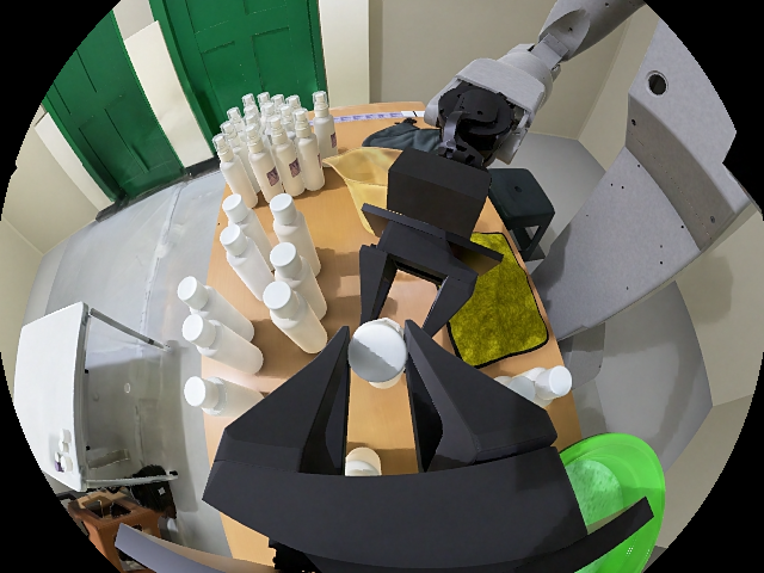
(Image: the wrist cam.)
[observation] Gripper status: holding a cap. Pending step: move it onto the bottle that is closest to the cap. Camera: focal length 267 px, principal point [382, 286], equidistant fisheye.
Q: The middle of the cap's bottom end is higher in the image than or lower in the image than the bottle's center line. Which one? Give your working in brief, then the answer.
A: Leading end at [376, 346], bottle at [384, 334]
Gap along the axis ≈ 8.2 mm
Pushed straight on, it lands at [376, 349]
Its miss has a component of 15.0 px down in the image
Scale that way ≈ 1.84 px/mm
Offset = 15.0 / 1.84 = 8.2 mm
Final answer: lower
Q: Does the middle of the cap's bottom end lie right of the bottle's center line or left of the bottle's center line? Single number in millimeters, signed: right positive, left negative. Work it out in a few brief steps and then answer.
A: Leading end at [376, 346], bottle at [384, 334]
Gap along the axis ≈ 8.2 mm
Pushed straight on, it lands at [376, 349]
Its miss has a component of 7.4 px left
Scale that way ≈ 1.91 px/mm
Offset = 7.4 / 1.91 = 3.9 mm
Final answer: -3.9
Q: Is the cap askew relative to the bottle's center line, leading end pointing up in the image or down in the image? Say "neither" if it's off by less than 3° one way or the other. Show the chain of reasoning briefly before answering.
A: Leading end at [376, 346]
20 mm back along its center line: [377, 353]
If it were straight, that would be at [376, 334]
The difference has a component of 18.0 px down in the image
At about 2.31 px/mm, that's 18.0 / 2.31 = 7.8 mm
Its upper end leans asin(7.8 / 20) = 23° that way, so its leading end points up in the image
Final answer: up
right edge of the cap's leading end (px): [402, 345]
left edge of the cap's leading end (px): [351, 345]
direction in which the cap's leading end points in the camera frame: [-0.03, 0.07, 1.00]
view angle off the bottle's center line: 16°
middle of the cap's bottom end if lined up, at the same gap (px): [384, 330]
